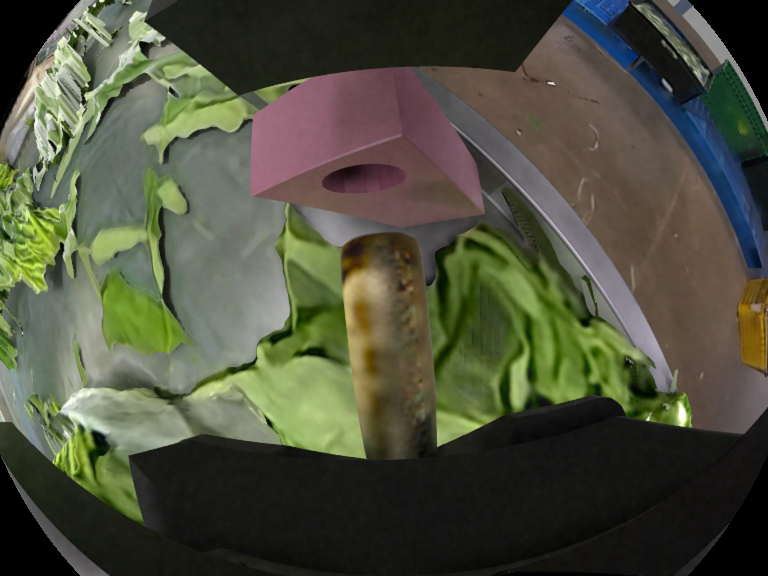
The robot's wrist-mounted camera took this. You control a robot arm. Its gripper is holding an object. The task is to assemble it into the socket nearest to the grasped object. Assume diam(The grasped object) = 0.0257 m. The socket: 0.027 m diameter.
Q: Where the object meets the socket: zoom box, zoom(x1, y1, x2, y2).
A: zoom(180, 130, 570, 520)
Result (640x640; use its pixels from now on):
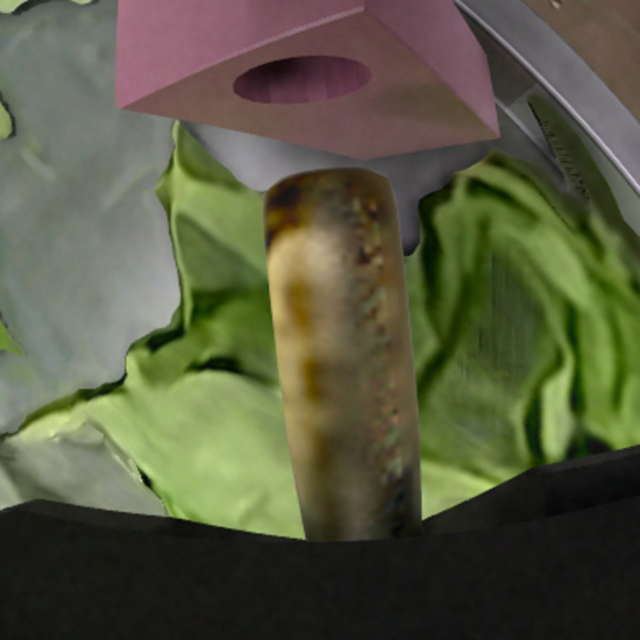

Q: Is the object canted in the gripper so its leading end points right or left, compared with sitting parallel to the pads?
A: Left
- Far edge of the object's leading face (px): (326, 191)

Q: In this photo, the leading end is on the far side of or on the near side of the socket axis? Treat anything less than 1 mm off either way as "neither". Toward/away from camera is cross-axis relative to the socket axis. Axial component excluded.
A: Far side

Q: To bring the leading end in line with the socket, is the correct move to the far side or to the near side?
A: Near side
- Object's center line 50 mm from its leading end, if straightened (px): (352, 428)
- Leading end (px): (326, 180)
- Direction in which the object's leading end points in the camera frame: [-0.11, -0.99, 0.04]

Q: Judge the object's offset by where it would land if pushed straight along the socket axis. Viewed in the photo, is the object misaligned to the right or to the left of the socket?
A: Right
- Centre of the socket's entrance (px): (302, 82)
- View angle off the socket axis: 70.3°
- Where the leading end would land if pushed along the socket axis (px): (316, 85)
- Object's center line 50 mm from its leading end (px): (353, 435)

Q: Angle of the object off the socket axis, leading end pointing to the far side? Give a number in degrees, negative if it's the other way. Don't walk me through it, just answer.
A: 4.6

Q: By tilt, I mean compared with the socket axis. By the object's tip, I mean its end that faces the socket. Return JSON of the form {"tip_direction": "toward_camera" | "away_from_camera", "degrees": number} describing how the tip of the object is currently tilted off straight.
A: {"tip_direction": "away_from_camera", "degrees": 4.6}
